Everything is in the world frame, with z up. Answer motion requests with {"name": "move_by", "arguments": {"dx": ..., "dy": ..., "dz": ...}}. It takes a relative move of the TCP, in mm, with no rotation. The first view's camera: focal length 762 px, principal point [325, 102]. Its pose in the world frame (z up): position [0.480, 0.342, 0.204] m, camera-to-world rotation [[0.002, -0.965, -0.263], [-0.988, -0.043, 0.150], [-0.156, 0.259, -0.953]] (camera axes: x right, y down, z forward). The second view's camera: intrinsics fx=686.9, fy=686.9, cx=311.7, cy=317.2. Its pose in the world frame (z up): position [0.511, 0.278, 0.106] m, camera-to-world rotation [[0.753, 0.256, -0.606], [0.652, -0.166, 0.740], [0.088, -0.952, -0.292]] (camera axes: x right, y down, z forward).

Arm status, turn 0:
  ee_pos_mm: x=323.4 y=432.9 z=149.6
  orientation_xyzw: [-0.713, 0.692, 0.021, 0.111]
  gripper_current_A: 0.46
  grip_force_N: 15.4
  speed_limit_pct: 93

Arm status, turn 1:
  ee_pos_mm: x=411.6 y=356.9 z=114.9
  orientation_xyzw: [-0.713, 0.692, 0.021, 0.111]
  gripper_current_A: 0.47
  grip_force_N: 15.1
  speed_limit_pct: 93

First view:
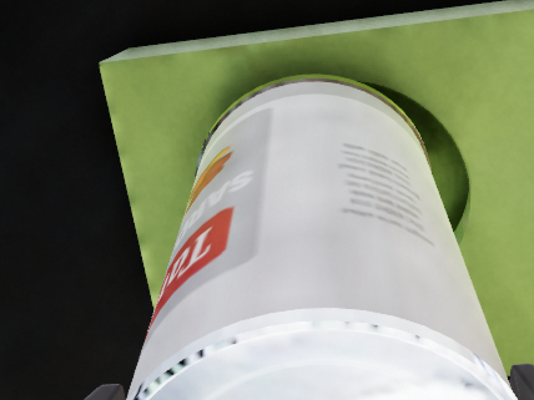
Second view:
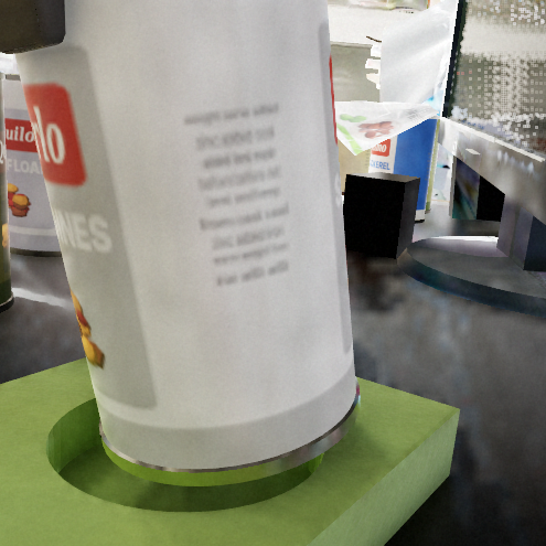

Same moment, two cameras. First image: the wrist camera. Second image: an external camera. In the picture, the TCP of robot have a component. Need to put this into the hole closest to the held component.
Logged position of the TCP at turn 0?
x=323.4 y=432.9 z=149.6
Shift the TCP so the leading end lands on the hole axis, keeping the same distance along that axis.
{"name": "move_by", "arguments": {"dx": -4.3, "dy": -7.5, "dz": 0.0}}
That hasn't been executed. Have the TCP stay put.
{"name": "move_by", "arguments": {"dx": 0.0, "dy": 0.0, "dz": 0.0}}
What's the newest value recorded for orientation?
[-0.713, 0.692, 0.021, 0.111]
